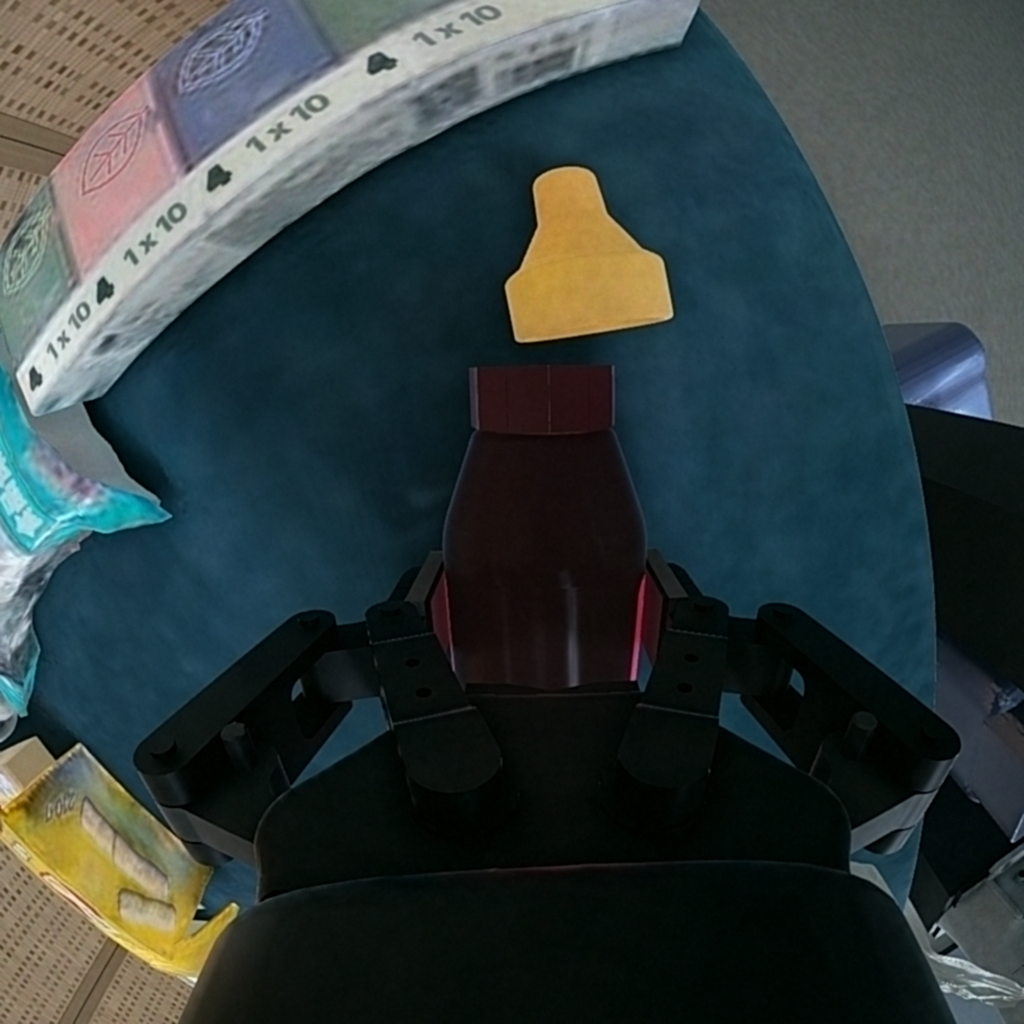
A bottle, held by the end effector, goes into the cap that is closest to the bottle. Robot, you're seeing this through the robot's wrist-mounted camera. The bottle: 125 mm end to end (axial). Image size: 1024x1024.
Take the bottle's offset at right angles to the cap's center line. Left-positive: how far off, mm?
15 mm

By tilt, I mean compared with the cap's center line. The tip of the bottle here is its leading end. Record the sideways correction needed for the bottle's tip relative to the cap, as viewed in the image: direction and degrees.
Left, 9.2°
